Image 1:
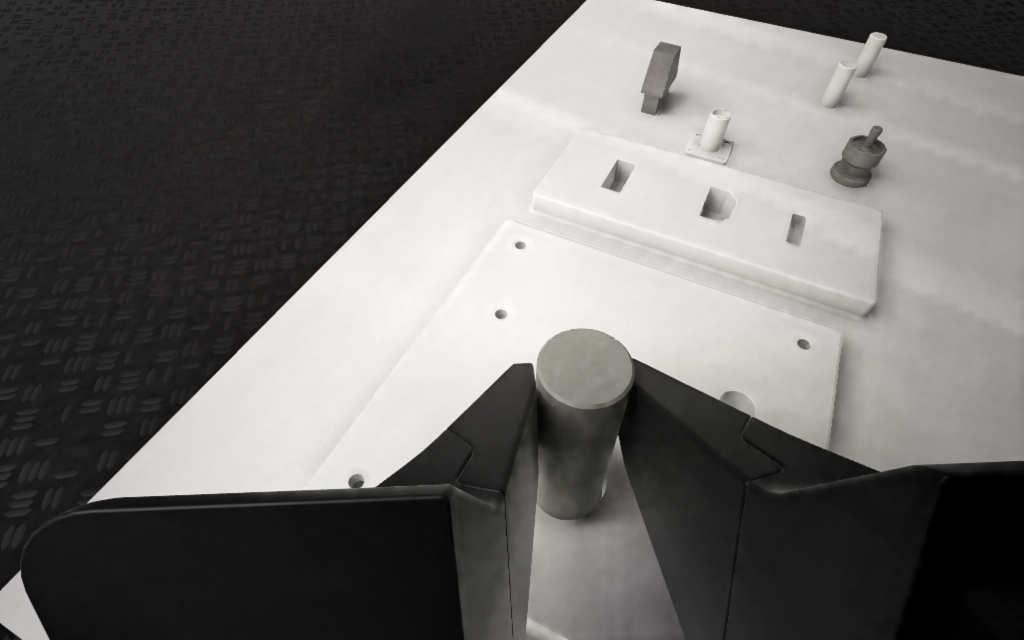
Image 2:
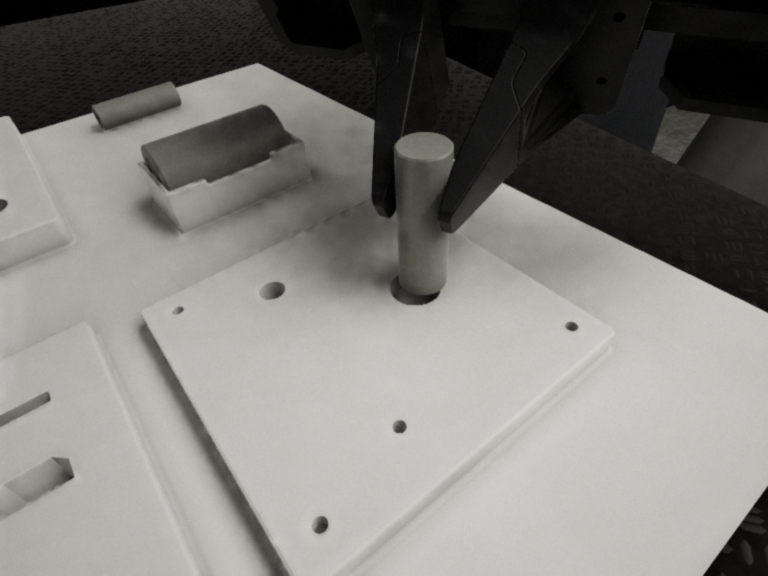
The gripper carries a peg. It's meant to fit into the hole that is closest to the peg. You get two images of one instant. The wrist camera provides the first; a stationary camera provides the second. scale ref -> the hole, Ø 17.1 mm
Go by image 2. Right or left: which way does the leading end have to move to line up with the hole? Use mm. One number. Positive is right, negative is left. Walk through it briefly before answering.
Leading end at [422, 279], hole at [415, 286]
Gap along the axis ≈ 1.4 mm
Pushed straight in, it lands at [422, 282]
Its miss has a component of 7.7 px right
Scale that way ≈ 2.94 px/mm
Offset = 7.7 / 2.94 = 2.6 mm
Answer: -2.6

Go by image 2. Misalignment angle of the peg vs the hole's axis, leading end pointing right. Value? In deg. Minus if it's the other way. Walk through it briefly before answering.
Leading end at [422, 279]
30 mm back along its center line: [423, 205]
If it were straight, that would be at [421, 204]
The difference has a component of 2.2 px right
At about 3.38 px/mm, that's 2.2 / 3.38 = 0.7 mm
Its rear end leans asin(0.7 / 30) = 1° that way, so its leading end points left
Answer: -1

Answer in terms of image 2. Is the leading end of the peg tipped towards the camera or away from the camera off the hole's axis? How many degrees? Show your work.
Leading end at [422, 279]
30 mm back along its center line: [423, 205]
If it were straight, that would be at [421, 204]
The difference has a component of 1.3 px towards the camera
At about 1.89 px/mm, that's 1.3 / 1.89 = 0.7 mm
Its rear end leans asin(0.7 / 30) = 1° that way, so its leading end points away from the camera
Answer: away, 1°

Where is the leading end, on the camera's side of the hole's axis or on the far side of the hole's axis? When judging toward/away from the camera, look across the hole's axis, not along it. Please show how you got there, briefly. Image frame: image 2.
Image 2: leading end at [422, 279], hole at [415, 286]
Image 1: leading end at [565, 486], hole at [570, 476]
Let g be the gap along the axis, d the offset away from image 2's camera, and s the offset to the right in image 2
s ≈ 2.6 mm
In image 2 it looks 2.5 mm out along the axis: 0.73 g + 0.68 d - 0.01 s = 2.5
In image 1 it looks -2.5 mm out along the axis: 0.41 g - 0.68 d - 0.61 s = -2.5
Solving: g = 1.4 mm, d = 2.2 mm
Answer: far side
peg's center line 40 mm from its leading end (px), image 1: [580, 395]
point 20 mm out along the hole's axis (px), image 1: [580, 438]
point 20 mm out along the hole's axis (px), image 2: [413, 239]
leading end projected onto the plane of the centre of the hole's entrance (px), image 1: [564, 488]

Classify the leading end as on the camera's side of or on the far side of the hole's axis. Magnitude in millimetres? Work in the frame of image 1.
camera's side, 3.3 mm

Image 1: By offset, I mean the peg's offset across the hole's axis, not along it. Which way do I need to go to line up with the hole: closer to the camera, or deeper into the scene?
Deeper into the scene.
